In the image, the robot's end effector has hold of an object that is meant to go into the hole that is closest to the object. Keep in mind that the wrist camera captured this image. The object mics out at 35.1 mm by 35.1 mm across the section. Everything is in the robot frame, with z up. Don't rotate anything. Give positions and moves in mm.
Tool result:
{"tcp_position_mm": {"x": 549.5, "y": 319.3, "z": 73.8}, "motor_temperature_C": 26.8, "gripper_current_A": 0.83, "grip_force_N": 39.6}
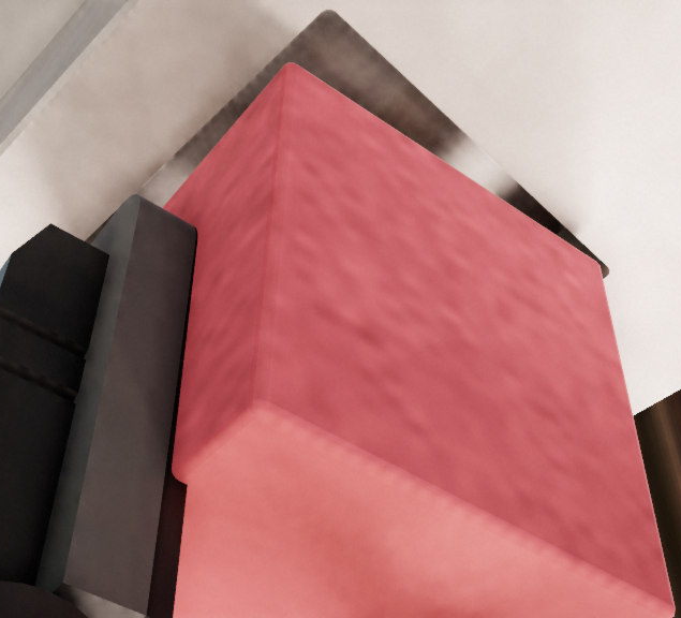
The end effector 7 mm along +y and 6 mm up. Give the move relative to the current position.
{"x": 0.0, "y": 7.0, "z": 6.0}

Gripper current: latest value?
0.83 A
